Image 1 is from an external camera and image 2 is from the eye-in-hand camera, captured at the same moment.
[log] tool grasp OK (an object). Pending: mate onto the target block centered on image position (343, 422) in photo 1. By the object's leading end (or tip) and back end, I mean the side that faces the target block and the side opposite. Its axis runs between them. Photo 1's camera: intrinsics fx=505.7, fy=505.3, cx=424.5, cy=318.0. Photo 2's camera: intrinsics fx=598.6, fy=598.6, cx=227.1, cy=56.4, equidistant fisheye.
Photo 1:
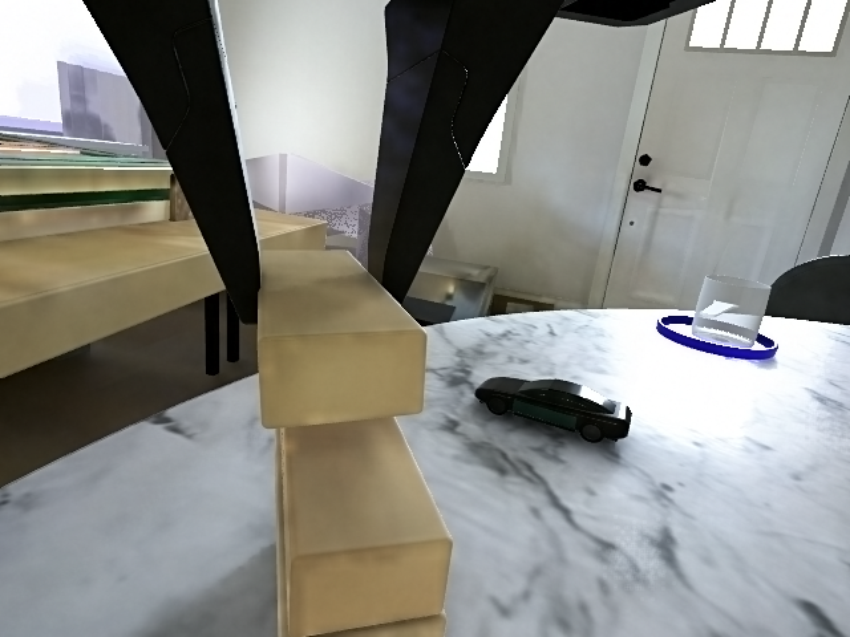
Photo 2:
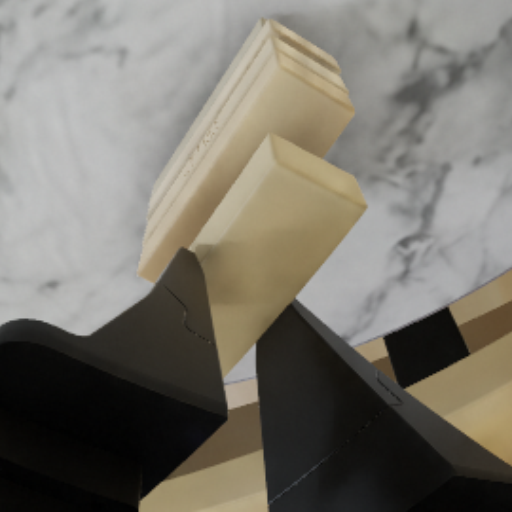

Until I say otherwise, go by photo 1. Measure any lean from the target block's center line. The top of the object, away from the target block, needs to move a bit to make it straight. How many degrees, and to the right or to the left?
3° to the right
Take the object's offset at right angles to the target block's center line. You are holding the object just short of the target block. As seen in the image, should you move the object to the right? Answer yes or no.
Yes
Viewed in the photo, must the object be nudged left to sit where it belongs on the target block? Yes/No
No
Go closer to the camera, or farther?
Closer.
